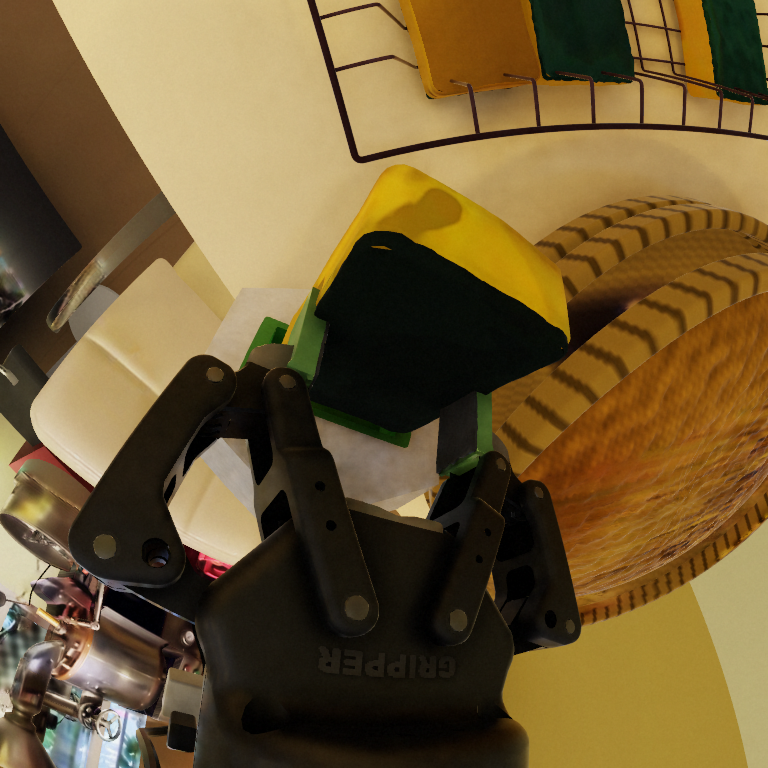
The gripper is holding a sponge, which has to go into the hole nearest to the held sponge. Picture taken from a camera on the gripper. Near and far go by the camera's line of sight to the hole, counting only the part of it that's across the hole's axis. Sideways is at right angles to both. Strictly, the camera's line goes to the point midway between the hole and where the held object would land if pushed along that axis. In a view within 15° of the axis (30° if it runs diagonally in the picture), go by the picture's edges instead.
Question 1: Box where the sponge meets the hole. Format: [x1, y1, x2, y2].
[130, 20, 590, 480]
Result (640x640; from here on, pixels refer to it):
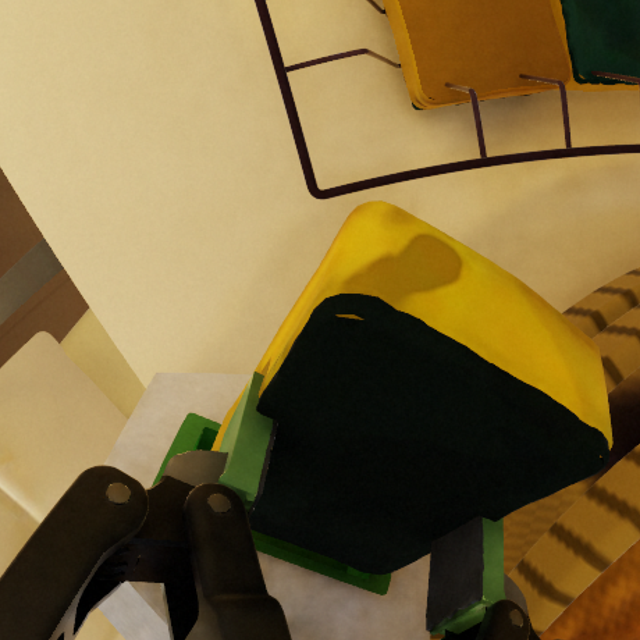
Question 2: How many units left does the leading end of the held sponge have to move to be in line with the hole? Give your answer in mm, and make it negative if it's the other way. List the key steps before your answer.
Leading end at [301, 500], hole at [284, 501]
Gap along the axis ≈ 6.2 mm
Pushed straight in, it lands at [295, 509]
Its miss has a component of 13.3 px right
Scale that way ≈ 2.75 px/mm
Offset = 13.3 / 2.75 = 4.8 mm
Answer: 4.8
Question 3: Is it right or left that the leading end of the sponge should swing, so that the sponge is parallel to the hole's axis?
right
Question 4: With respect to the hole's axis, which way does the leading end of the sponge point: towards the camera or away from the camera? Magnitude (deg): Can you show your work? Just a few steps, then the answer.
Leading end at [301, 500]
50 mm back along its center line: [369, 437]
If it were straight, that would be at [365, 407]
The difference has a component of 19.6 px towards the camera
At about 2.21 px/mm, that's 19.6 / 2.21 = 8.9 mm
Its rear end leans asin(8.9 / 50) = 10° that way, so its leading end points away from the camera
Answer: away, 10°
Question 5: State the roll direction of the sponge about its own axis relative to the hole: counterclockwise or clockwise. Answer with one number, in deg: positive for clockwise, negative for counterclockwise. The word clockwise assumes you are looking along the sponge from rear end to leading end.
-1
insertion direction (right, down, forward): [-0.44, 0.53, 0.73]
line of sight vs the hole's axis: 39°
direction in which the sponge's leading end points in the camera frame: [-0.46, 0.34, 0.82]
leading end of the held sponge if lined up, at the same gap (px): [290, 492]
